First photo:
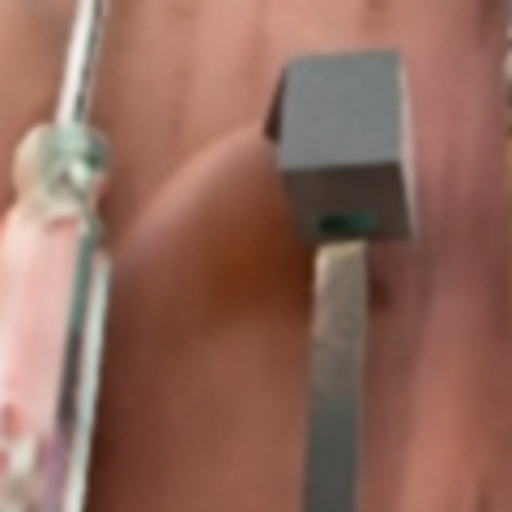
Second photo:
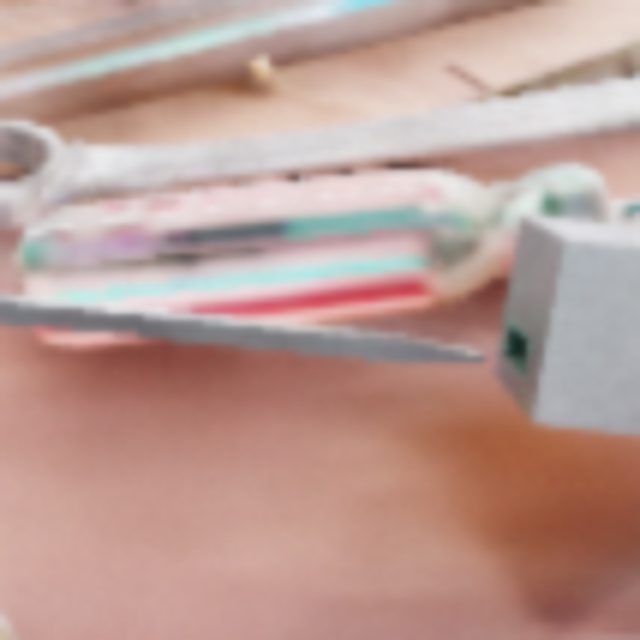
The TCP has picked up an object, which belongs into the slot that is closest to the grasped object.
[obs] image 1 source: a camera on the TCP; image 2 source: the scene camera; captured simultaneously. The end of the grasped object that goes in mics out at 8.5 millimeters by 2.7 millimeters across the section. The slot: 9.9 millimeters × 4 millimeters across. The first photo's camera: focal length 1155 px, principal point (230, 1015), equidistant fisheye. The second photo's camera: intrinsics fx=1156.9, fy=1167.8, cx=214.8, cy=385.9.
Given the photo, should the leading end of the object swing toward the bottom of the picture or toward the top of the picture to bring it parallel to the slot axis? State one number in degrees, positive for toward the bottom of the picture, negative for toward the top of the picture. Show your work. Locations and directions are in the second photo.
Leading end at (478, 355)
30 mm back along its center line: (229, 331)
If it were straight, that would be at (230, 327)
The difference has a component of 3.8 px toward the bottom of the picture
At about 8.4 px/mm, that's 3.8 / 8.4 = 0.5 mm
Its rear end leans asin(0.5 / 30) = 1° that way, so its leading end points toward the top of the picture
Answer: 1
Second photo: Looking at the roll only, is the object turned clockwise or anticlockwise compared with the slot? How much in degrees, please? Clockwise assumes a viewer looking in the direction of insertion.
Anticlockwise, 7°
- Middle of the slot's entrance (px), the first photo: (344, 223)
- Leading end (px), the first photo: (342, 243)
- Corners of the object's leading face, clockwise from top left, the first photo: (318, 245), (365, 238), (366, 242), (320, 248)
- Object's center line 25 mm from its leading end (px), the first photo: (338, 340)
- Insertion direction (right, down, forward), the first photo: [0.08, -0.99, 0.14]
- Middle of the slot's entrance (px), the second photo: (516, 348)
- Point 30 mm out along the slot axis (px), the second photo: (267, 320)
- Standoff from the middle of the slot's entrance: 4.3 mm
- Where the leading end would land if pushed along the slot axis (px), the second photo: (513, 359)
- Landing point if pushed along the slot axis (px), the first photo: (343, 229)
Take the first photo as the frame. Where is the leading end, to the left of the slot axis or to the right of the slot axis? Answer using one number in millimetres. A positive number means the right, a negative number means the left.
-0.2
